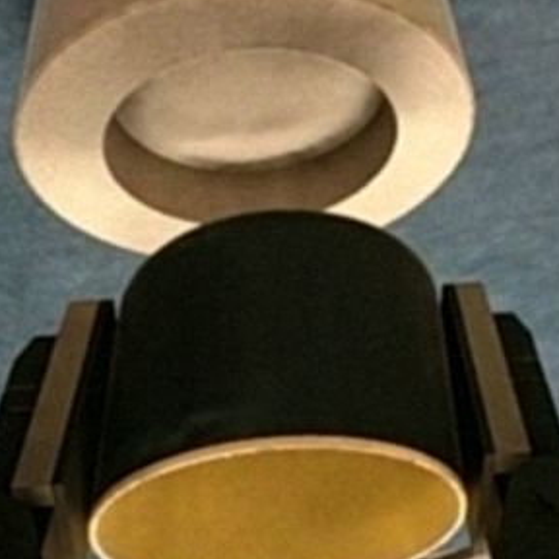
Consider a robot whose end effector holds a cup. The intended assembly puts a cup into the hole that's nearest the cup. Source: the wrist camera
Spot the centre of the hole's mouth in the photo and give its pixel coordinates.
[254, 147]
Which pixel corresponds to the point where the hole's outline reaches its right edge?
[398, 135]
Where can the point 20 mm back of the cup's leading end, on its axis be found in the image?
[282, 393]
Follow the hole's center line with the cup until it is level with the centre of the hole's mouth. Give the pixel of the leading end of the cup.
[272, 158]
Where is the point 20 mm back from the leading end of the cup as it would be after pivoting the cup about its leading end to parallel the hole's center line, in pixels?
[289, 396]
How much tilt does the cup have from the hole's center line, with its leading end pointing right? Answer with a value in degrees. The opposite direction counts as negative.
4
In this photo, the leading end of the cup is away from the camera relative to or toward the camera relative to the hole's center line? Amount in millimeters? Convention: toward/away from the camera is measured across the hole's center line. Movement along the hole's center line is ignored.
4.5 mm away
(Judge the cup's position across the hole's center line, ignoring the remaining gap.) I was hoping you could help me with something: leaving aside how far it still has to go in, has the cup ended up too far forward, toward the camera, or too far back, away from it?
back
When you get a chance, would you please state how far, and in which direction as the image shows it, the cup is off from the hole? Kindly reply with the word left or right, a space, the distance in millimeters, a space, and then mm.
right 3.6 mm
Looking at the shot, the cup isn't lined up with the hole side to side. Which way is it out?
Right
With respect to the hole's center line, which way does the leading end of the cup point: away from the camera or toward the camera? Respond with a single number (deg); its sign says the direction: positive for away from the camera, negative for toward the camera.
4
